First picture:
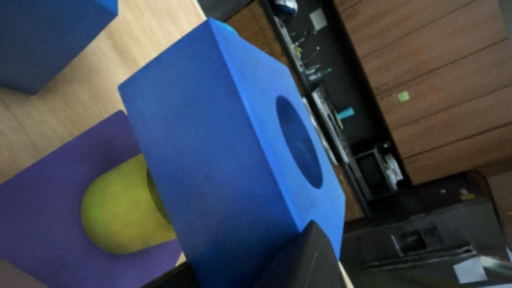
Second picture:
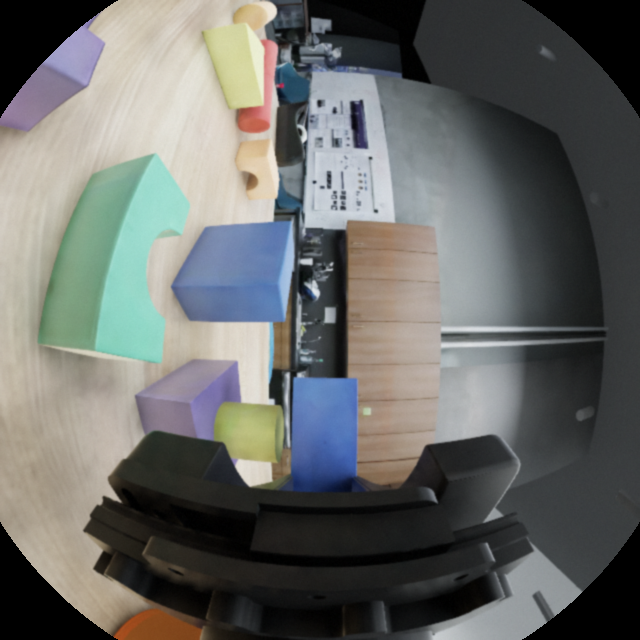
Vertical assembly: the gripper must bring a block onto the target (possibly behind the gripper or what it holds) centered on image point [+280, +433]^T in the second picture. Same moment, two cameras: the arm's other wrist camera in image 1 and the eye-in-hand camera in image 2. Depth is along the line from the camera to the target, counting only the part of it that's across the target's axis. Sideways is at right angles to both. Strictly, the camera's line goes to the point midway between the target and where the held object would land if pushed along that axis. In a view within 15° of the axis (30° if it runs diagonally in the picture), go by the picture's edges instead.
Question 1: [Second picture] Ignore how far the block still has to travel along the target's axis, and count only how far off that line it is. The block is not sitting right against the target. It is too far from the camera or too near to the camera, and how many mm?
Too far from the camera, by 13.7 mm.
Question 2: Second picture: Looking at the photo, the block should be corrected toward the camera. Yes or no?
Yes
